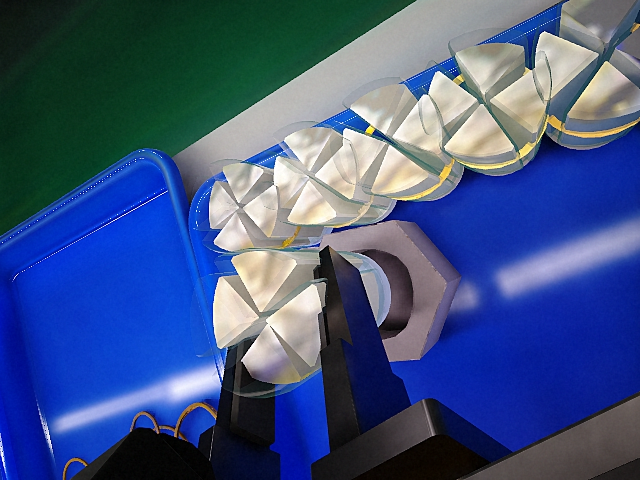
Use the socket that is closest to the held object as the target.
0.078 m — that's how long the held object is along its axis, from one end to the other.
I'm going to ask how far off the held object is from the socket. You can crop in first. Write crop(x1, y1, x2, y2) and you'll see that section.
crop(170, 160, 460, 450)
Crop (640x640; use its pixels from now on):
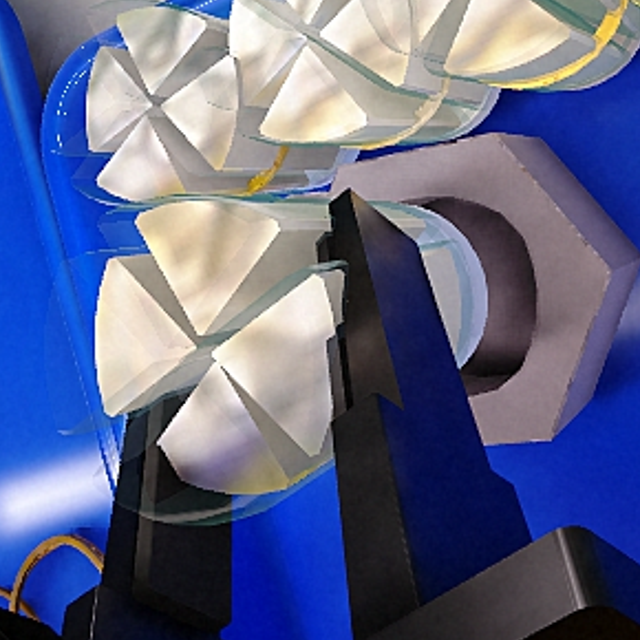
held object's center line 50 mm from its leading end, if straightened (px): (275, 333)
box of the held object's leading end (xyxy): [319, 204, 489, 388]
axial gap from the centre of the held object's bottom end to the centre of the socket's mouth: 14 mm
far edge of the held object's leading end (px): (323, 320)
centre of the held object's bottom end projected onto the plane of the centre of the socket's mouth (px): (425, 288)
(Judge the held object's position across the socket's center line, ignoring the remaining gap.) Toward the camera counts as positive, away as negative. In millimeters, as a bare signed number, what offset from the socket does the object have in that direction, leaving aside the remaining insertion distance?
-2
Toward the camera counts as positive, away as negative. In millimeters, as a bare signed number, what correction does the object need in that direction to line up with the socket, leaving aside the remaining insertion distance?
2
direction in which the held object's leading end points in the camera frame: [0.44, 0.00, 0.90]
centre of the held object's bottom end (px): (400, 295)
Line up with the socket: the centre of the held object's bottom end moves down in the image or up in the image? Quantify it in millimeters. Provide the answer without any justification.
down, 2 mm
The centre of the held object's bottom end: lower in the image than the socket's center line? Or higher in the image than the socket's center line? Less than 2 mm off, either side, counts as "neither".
higher
